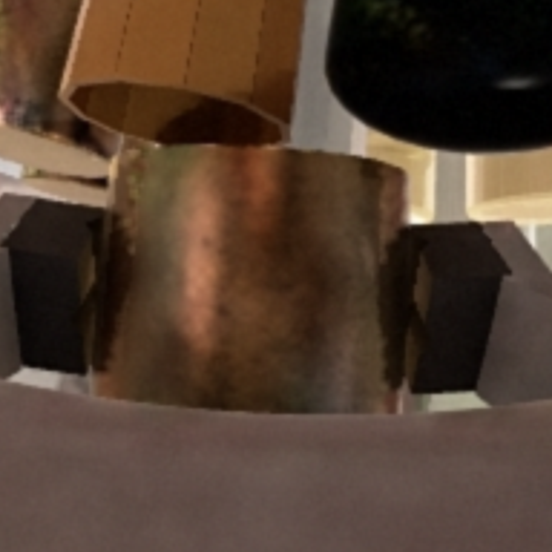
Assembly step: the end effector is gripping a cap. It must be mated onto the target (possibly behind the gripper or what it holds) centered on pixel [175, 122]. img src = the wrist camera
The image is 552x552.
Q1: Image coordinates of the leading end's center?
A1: (260,176)

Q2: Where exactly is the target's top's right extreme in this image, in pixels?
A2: (293,139)

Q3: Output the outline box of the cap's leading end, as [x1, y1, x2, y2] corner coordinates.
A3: [111, 142, 410, 198]

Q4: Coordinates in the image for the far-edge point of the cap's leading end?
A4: (249,196)

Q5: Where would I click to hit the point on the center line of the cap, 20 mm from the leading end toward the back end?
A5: (251,323)

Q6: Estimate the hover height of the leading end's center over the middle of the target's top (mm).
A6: 6.9

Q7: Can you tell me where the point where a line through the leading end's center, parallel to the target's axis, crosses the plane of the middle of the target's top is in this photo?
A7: (266,128)

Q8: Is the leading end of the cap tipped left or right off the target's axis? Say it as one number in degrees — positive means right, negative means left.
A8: -3

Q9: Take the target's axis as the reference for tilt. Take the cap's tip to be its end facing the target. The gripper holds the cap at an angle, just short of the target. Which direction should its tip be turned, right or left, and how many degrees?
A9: Right, 3 degrees

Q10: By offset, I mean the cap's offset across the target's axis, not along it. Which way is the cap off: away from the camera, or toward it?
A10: toward

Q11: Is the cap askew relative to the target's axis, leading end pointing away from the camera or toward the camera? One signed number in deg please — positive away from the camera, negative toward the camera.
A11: -2

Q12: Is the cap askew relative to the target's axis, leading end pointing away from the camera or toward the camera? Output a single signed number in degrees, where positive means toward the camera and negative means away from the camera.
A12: +2

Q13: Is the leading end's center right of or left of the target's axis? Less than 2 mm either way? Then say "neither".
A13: right

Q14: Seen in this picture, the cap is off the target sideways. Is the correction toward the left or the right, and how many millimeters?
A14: Toward the left, 12.8 mm

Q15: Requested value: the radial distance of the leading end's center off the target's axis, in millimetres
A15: 13.5
